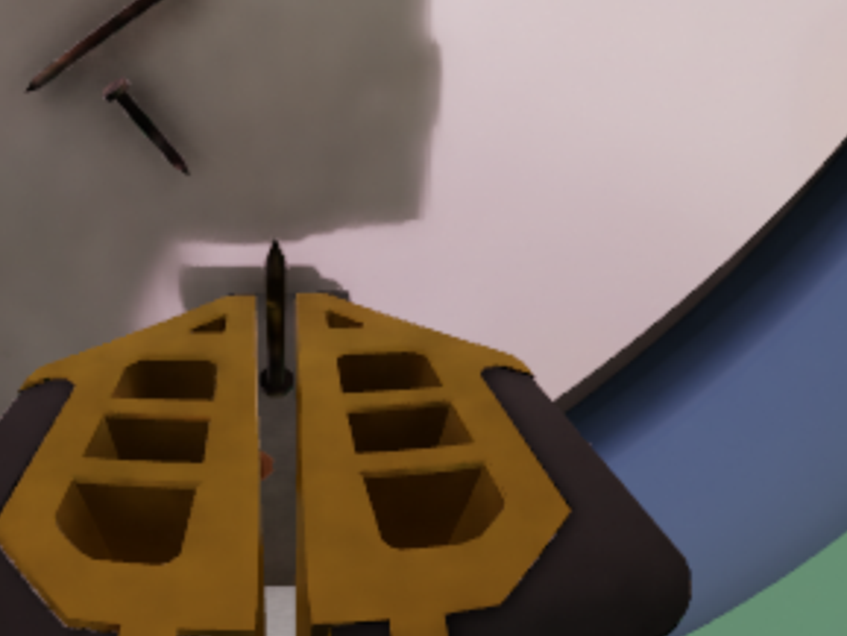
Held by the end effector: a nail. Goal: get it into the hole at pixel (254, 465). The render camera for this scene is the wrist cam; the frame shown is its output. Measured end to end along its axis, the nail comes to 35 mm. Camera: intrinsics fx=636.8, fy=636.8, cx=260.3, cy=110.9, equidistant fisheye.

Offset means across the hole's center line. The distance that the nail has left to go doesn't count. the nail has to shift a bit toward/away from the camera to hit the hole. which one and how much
toward, 3.4 mm
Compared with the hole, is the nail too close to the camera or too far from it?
Too far
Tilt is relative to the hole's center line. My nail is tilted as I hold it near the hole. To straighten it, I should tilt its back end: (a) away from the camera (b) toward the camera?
a
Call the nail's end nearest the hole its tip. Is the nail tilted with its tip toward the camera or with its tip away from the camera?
It's tilted 7° with its tip away from the camera.
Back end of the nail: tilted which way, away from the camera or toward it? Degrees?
Toward the camera, 7°
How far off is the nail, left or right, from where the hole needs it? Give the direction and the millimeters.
4.3 mm right
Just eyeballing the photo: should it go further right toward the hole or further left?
It should go further left.
